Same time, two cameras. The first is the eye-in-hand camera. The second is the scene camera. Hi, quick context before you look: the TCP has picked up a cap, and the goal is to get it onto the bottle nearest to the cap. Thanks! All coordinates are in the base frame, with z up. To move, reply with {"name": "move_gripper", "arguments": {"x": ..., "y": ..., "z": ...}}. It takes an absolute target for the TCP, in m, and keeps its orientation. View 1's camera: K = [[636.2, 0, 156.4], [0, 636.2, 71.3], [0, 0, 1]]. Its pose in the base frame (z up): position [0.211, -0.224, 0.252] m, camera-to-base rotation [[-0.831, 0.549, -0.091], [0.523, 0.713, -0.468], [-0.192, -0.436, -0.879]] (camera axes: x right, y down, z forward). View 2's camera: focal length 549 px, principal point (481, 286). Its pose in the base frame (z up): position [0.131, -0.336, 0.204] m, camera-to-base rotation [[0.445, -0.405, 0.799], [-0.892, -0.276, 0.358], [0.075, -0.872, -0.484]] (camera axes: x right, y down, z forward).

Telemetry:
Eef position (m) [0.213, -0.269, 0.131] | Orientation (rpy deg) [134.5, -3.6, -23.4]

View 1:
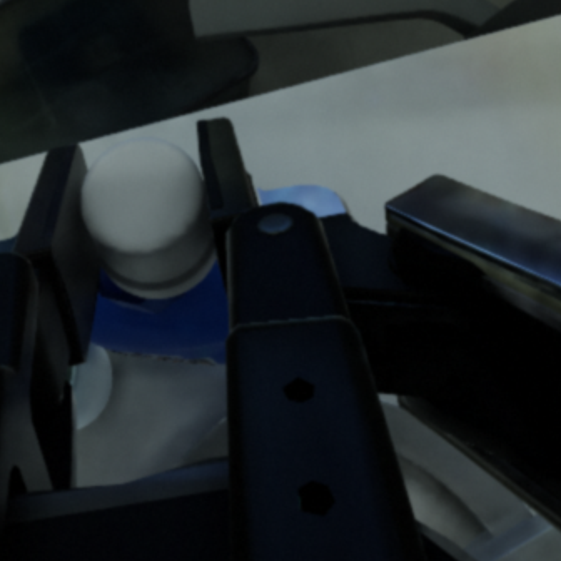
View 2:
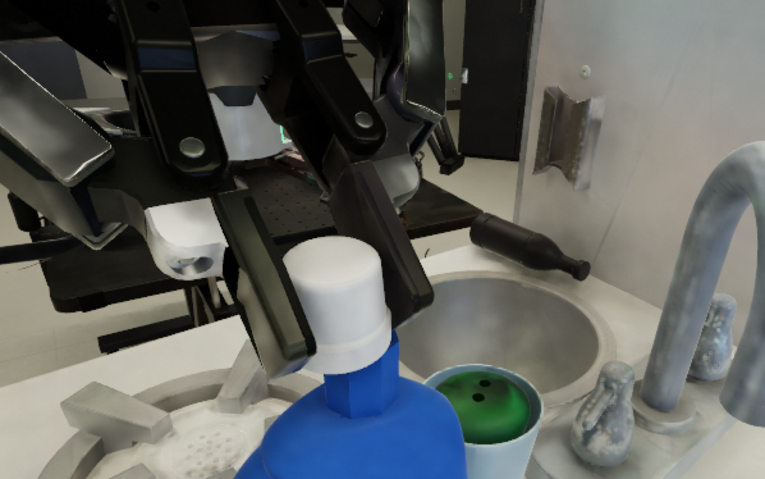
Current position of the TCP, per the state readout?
[0.213, -0.269, 0.131]
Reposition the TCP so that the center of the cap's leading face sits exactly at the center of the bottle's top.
{"name": "move_gripper", "arguments": {"x": 0.220, "y": -0.270, "z": 0.128}}
